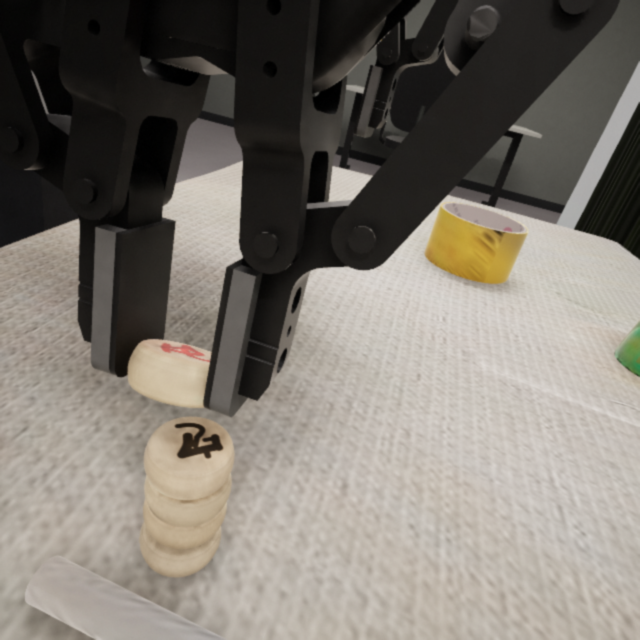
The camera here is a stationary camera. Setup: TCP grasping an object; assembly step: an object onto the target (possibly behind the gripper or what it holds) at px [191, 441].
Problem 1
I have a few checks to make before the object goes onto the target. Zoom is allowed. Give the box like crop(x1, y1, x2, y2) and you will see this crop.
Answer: crop(60, 270, 280, 490)
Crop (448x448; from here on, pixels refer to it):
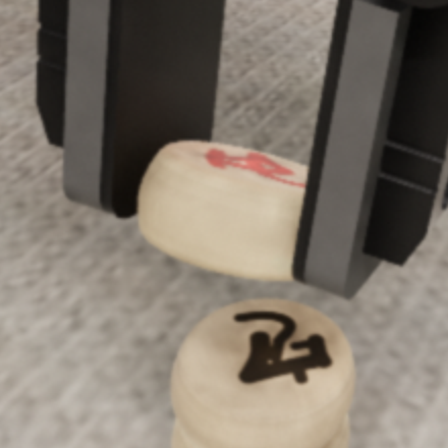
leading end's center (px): x=232, y=250
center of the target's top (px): x=268, y=350
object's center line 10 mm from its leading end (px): x=254, y=175
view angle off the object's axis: 74°
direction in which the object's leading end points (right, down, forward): [-0.29, 0.96, 0.06]
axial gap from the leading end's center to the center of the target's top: 19 mm
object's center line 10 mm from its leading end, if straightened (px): x=238, y=185
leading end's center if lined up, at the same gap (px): x=281, y=240
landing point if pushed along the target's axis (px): x=222, y=361
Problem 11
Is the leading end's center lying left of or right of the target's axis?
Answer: left
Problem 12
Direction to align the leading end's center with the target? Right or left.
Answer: right
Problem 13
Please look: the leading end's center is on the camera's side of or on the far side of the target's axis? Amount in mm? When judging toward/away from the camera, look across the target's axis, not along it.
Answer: camera's side, 3 mm
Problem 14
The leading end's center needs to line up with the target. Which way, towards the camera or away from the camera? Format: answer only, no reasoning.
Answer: away
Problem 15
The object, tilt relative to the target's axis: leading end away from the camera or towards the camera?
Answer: towards
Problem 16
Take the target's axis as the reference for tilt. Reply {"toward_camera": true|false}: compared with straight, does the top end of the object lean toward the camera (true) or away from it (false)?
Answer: {"toward_camera": false}
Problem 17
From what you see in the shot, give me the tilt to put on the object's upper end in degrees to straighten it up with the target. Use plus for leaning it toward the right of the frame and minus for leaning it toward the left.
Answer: -10°
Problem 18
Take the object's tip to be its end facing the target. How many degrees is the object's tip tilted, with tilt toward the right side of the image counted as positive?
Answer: -10°
